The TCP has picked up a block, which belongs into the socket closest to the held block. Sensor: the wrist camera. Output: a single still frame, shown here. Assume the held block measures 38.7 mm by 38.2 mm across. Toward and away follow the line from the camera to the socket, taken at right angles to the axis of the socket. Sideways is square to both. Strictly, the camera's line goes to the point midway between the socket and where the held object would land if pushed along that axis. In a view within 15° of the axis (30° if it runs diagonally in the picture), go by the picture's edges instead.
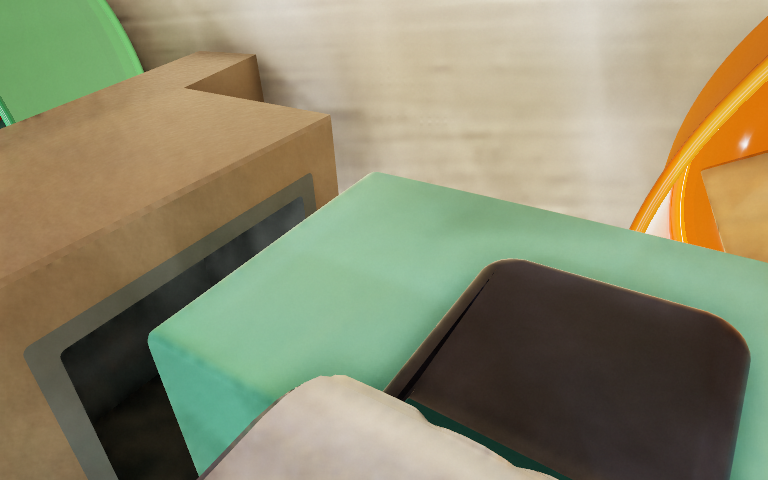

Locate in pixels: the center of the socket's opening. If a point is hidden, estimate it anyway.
(232, 367)
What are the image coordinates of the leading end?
(296, 346)
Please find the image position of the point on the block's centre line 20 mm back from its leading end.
(421, 406)
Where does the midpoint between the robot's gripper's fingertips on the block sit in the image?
(587, 378)
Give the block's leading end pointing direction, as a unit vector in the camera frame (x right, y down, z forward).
[-0.83, -0.26, 0.50]
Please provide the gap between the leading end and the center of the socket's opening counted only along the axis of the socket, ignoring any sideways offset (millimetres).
14.1
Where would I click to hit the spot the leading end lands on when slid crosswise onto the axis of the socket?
(300, 402)
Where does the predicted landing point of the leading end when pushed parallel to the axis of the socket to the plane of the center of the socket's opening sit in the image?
(224, 313)
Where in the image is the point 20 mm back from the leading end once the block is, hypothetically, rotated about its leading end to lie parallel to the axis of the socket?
(422, 404)
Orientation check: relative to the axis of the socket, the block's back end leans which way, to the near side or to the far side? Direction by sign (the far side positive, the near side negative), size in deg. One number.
-0.9
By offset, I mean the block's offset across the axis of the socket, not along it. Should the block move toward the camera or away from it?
away
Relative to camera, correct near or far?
Far
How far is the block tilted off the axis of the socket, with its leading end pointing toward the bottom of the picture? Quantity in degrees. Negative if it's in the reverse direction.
-0.7
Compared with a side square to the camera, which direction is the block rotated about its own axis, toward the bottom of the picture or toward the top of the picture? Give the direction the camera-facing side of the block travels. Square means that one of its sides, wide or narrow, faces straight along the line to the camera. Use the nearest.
up
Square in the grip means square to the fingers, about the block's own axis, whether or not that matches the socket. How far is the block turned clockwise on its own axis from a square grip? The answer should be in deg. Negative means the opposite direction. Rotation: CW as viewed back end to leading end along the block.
1.0
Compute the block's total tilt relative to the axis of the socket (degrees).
1.1
